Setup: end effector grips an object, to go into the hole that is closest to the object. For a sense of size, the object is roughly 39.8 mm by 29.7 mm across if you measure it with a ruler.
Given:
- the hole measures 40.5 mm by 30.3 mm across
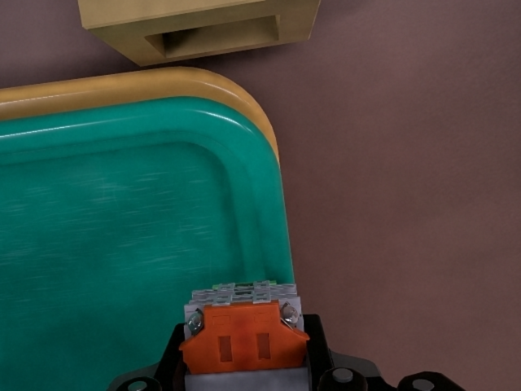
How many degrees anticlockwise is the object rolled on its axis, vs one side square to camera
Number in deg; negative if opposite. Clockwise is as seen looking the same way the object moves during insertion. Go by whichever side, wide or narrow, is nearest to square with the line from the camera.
3

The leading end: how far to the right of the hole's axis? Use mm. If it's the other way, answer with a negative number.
-4

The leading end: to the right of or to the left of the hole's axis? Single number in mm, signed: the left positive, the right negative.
4

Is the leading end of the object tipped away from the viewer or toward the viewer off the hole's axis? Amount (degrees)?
1° away

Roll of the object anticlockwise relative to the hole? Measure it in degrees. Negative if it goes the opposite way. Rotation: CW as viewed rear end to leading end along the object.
-2

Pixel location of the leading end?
(242, 290)

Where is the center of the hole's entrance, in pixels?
(217, 38)

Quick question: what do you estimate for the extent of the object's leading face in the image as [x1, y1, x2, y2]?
[185, 278, 299, 305]

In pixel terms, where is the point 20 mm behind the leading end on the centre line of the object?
(247, 349)

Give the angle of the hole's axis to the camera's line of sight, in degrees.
75

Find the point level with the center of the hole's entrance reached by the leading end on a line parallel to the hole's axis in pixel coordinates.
(204, 39)

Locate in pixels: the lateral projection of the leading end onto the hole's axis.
(254, 287)
